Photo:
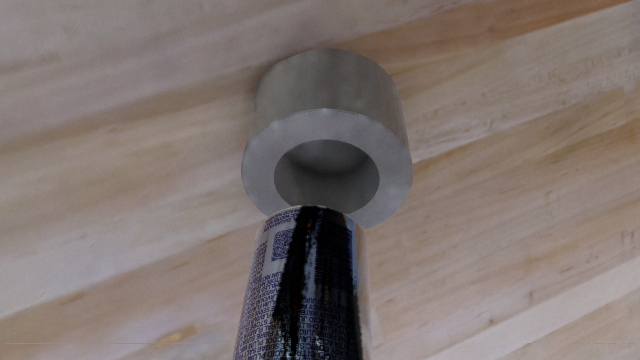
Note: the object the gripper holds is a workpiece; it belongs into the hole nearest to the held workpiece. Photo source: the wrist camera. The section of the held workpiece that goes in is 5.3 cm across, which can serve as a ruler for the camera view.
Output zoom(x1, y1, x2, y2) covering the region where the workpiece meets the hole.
zoom(170, 40, 490, 360)
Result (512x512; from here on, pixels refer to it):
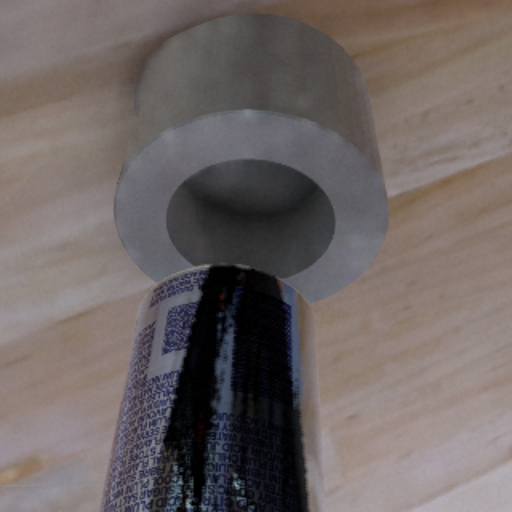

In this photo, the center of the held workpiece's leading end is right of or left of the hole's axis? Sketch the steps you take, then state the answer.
Leading end at (227, 313), hole at (250, 226)
Gap along the axis ≈ 32.0 mm
Pushed straight in, it lands at (232, 239)
Its miss has a component of 16.7 px left
Scale that way ≈ 3.0 px/mm
Offset = 16.7 / 3.0 = 5.6 mm
=> left

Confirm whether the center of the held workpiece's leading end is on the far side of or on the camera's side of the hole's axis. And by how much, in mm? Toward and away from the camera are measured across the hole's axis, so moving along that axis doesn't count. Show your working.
Leading end at (227, 313), hole at (250, 226)
Gap along the axis ≈ 32.0 mm
Pushed straight in, it lands at (232, 239)
Its miss has a component of 14.5 px away from the camera
Scale that way ≈ 2.16 px/mm
Offset = 14.5 / 2.16 = 6.7 mm
=> 6.7 mm to the far side

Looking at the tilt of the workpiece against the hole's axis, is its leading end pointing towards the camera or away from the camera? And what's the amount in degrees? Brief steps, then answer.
If it were straight, the workpiece would be seen about 51° from end-on
It's seen about 50° from end-on
Its rear end leans 51 - 50 = 1° towards the camera, so its leading end points away from the camera
=> 1 degree away

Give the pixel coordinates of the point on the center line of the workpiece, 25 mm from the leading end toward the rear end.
(222, 383)

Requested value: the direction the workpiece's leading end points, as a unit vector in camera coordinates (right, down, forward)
[0.04, -0.67, 0.74]

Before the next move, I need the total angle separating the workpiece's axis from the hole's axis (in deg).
1
